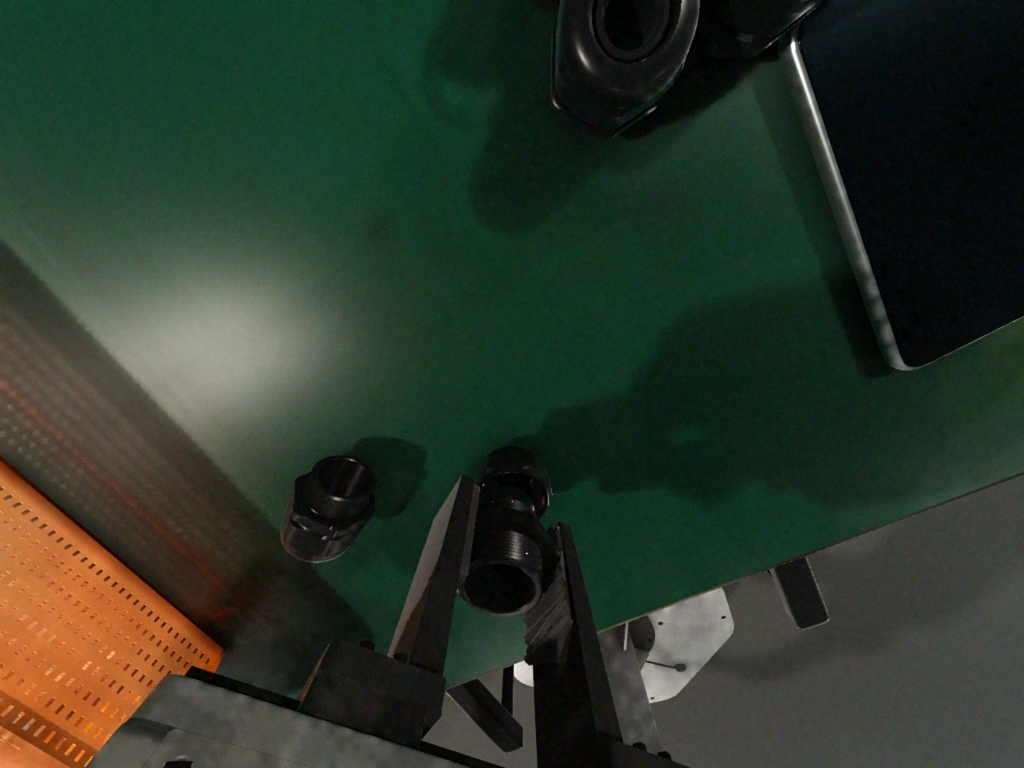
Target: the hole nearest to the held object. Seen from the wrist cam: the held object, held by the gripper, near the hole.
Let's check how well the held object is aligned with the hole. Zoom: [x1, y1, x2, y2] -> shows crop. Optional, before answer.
[440, 440, 620, 620]
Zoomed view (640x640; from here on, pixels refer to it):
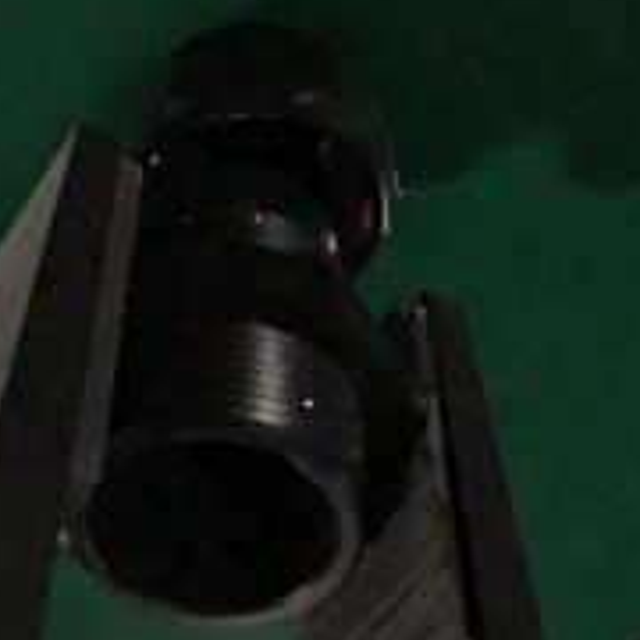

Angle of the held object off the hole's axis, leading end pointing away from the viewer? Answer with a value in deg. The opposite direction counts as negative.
-4

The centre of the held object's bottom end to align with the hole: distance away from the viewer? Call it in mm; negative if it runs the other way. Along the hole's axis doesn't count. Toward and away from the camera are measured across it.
+3.2

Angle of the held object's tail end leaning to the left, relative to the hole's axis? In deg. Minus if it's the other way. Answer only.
0

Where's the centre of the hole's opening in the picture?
(254, 216)

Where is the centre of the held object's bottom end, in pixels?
(233, 221)

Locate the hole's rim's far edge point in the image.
(248, 308)

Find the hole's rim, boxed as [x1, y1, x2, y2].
[139, 118, 369, 307]

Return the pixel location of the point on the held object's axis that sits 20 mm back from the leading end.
(225, 336)

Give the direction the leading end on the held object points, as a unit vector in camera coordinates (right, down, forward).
[0.03, -0.41, 0.91]

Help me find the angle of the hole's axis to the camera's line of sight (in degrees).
39

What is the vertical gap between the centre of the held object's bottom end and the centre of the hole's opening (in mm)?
5.3

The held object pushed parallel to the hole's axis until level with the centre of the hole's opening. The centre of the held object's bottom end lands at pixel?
(235, 196)
